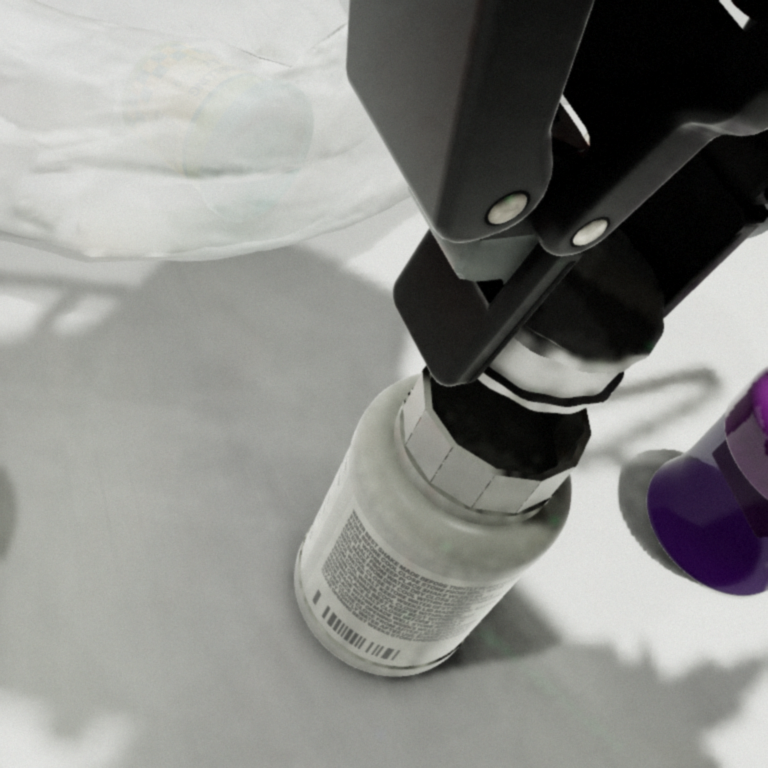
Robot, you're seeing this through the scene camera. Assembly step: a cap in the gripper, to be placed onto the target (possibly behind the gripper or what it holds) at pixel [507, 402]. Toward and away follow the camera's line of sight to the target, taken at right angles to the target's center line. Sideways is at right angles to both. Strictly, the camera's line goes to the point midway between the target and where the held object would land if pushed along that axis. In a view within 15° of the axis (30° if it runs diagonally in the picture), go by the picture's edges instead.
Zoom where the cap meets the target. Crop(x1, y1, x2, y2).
crop(290, 140, 710, 560)
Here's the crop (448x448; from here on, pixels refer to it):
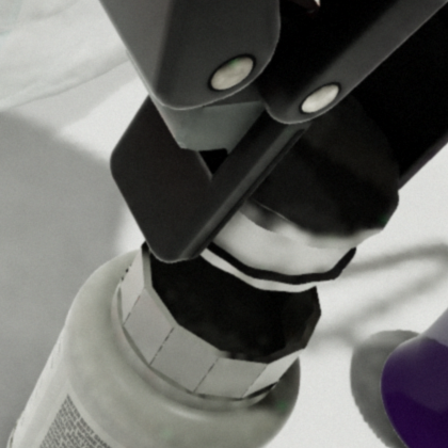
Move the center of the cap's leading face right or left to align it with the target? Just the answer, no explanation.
Right
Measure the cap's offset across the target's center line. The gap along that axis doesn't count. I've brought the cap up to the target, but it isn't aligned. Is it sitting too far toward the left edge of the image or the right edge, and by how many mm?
The left edge, 4.9 mm
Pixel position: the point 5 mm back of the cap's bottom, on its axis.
(268, 175)
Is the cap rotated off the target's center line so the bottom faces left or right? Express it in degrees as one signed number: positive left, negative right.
5.2
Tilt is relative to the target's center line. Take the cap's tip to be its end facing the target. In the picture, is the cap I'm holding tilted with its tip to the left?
Yes
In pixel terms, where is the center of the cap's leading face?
(253, 193)
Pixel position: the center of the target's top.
(231, 279)
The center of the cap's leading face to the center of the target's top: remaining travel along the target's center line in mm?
12.1 mm
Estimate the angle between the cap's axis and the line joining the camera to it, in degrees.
49.5 degrees
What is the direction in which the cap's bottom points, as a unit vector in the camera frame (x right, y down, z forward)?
[-0.37, 0.55, 0.75]
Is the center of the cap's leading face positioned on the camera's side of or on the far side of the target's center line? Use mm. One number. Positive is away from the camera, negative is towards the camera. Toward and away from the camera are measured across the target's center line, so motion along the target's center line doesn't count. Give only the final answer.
8.5
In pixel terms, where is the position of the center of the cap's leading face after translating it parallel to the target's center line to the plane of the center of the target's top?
(226, 236)
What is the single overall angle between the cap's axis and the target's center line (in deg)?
5.3 degrees
